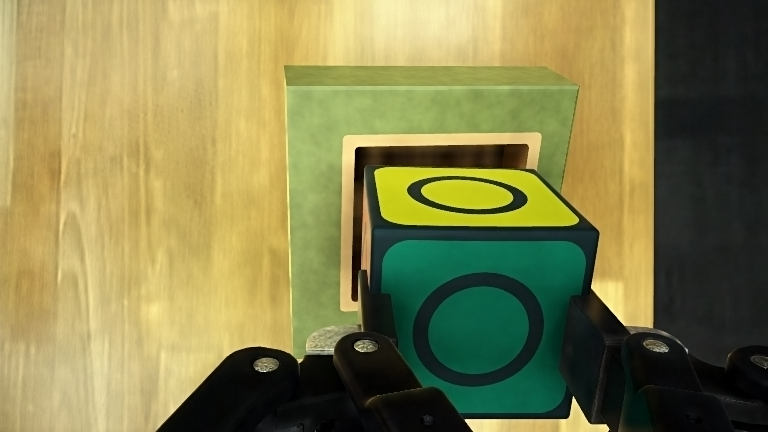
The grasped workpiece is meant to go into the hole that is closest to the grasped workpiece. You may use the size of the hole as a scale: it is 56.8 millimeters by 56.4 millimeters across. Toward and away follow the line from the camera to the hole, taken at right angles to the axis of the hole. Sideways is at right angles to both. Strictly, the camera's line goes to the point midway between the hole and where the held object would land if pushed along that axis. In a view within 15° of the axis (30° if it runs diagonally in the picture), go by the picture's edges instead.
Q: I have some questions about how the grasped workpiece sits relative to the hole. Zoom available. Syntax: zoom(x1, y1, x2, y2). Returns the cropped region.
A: zoom(310, 82, 660, 432)
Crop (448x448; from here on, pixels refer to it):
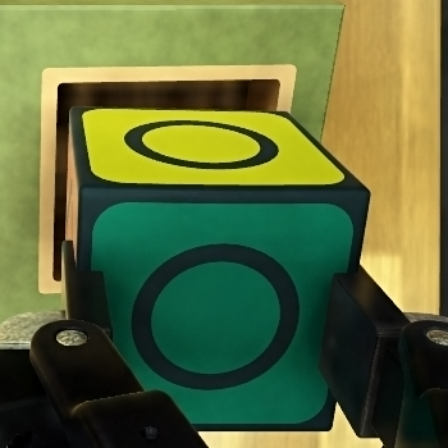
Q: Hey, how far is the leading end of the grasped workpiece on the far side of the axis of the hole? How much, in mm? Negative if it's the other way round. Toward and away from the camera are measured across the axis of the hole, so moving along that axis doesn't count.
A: 3.1
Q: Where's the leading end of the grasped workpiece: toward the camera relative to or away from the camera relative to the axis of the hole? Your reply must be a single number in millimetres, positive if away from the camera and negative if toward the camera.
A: 3.1
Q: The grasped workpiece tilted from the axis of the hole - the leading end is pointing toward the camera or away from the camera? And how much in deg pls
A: Away, 8 degrees
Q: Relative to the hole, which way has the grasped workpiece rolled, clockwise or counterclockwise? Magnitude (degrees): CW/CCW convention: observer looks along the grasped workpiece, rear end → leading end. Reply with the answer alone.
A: Clockwise, 1 degree
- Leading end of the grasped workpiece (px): (172,209)
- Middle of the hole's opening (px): (163,184)
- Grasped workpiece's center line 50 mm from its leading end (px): (210,306)
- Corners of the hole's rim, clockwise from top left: (57,82), (281,78), (253,270), (52,281)
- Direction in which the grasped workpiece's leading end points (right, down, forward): [-0.06, -0.34, 0.94]
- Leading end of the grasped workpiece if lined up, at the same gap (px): (171,198)
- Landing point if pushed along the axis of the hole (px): (164,194)
